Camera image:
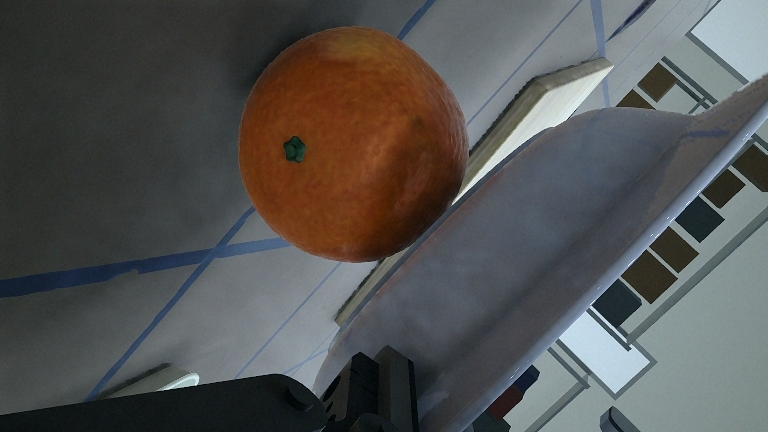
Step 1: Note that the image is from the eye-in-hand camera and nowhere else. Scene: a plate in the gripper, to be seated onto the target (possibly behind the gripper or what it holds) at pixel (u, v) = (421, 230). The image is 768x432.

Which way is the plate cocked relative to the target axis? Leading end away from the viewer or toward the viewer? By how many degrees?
0°
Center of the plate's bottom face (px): [442, 243]
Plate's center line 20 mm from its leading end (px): [486, 286]
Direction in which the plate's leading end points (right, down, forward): [-0.69, -0.70, 0.18]
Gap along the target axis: 8.1 mm
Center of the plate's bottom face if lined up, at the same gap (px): [439, 247]
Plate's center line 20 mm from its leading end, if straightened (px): [486, 286]
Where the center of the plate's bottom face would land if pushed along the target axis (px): [425, 225]
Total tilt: 0°
